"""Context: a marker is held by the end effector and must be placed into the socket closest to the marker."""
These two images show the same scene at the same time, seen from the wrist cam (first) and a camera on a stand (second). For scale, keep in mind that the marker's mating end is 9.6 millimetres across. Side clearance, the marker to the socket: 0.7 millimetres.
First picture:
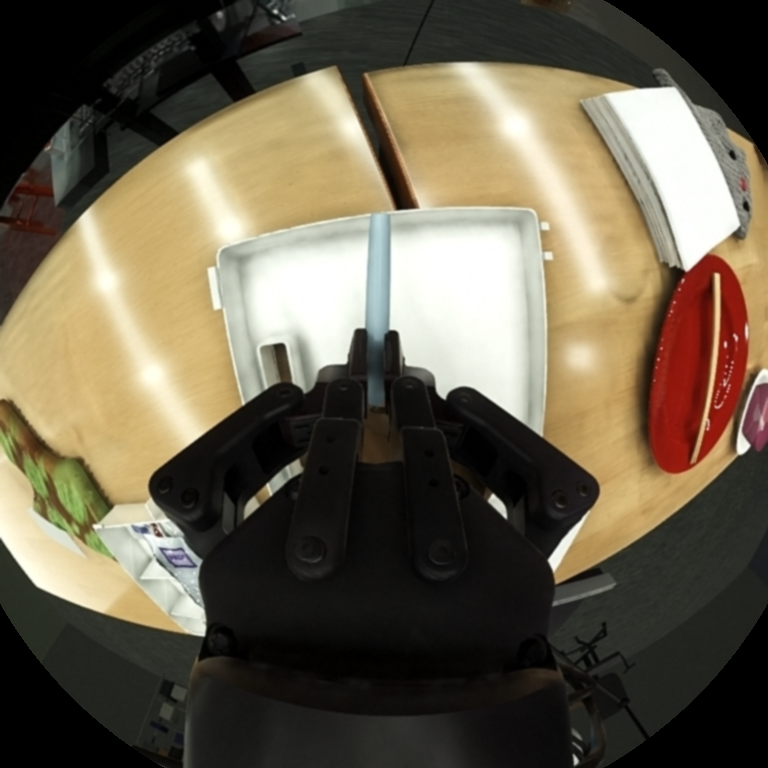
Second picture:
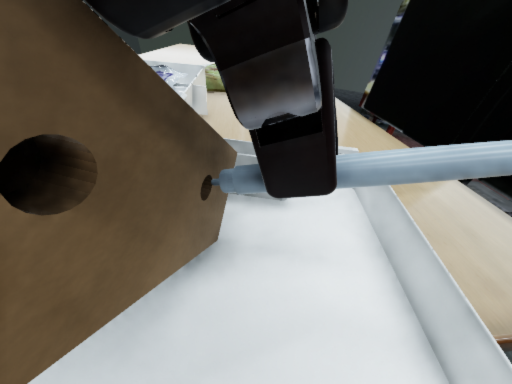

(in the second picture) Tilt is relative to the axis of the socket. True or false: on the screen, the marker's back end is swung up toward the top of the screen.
True

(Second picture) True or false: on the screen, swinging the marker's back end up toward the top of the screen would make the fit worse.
True

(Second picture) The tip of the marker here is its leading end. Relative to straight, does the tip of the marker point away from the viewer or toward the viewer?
away

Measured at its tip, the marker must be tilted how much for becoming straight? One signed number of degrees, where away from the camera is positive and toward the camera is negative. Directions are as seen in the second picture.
-15°

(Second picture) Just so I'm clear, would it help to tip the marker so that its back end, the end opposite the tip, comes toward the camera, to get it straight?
No

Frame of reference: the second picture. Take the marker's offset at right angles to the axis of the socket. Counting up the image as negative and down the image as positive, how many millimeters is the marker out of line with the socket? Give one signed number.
-2.6 mm

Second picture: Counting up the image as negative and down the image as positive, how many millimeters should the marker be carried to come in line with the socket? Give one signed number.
+2.6 mm
